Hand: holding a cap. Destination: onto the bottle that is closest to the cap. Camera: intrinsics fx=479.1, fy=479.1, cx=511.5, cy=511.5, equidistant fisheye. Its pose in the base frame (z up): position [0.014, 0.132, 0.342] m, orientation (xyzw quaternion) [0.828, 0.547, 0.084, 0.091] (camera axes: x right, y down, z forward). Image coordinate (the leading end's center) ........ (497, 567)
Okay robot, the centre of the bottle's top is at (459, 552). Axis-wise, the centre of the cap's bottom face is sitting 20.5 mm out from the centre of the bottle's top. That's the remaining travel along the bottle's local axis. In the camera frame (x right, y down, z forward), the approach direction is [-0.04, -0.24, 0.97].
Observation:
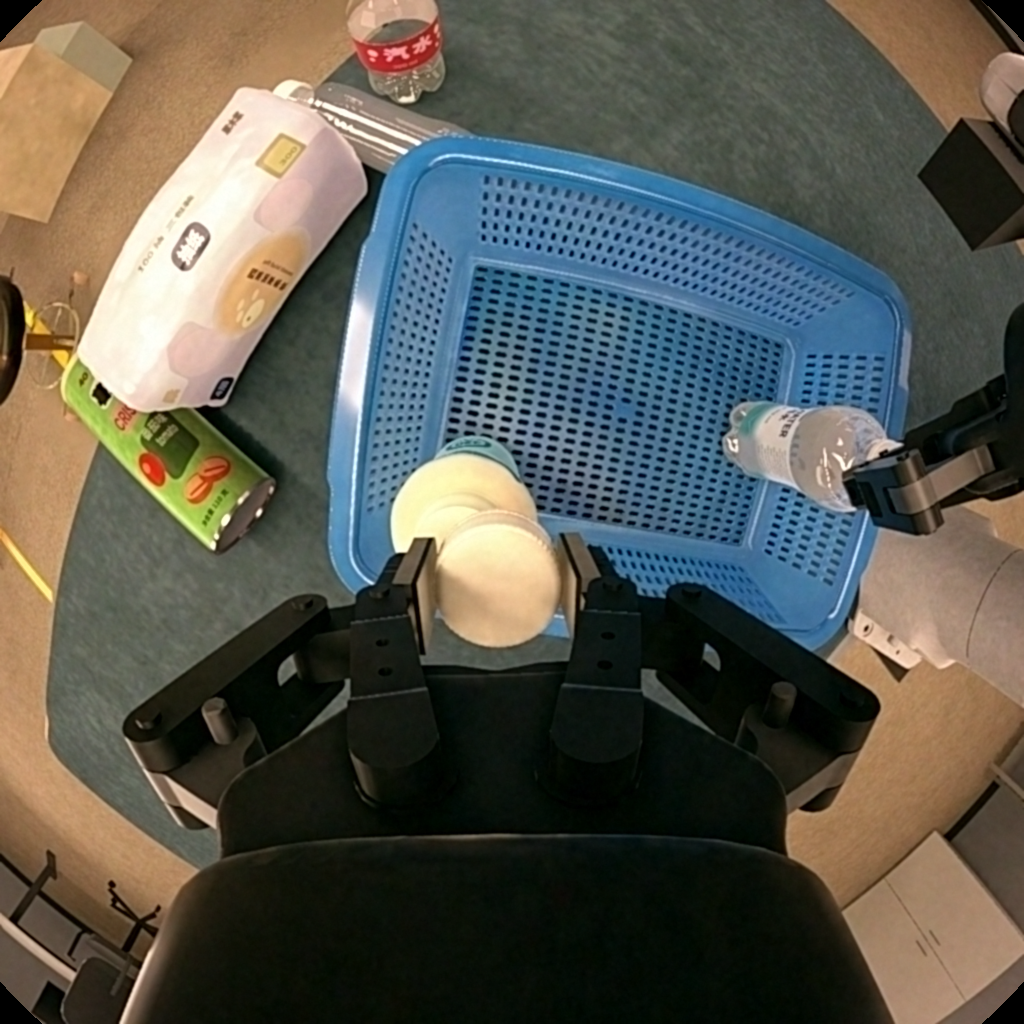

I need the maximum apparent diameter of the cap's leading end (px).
121

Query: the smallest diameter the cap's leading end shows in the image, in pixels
114

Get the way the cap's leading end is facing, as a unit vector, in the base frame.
[0.04, -0.01, -1.00]

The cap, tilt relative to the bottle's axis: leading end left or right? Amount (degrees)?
1 degree right

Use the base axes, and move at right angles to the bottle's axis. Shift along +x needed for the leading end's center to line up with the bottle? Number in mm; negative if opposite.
-4.2

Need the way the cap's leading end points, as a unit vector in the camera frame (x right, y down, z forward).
[-0.03, -0.20, 0.98]

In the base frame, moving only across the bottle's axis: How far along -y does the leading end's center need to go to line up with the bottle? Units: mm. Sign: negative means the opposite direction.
+13.6

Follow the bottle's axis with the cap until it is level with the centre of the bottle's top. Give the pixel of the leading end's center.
(496, 548)

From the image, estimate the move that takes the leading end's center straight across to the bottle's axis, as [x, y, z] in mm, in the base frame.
[-4.2, -13.6, 0.0]

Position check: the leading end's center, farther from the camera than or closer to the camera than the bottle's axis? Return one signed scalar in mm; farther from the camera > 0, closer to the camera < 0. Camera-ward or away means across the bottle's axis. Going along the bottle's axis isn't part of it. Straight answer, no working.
-2.8

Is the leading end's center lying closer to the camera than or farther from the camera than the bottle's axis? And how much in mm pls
2.8 mm closer

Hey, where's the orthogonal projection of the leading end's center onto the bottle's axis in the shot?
(455, 571)

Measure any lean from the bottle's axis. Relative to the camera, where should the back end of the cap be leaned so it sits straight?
Away from the camera

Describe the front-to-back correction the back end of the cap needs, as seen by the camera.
Leaning away from the camera

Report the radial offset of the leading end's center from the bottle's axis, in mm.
14.2
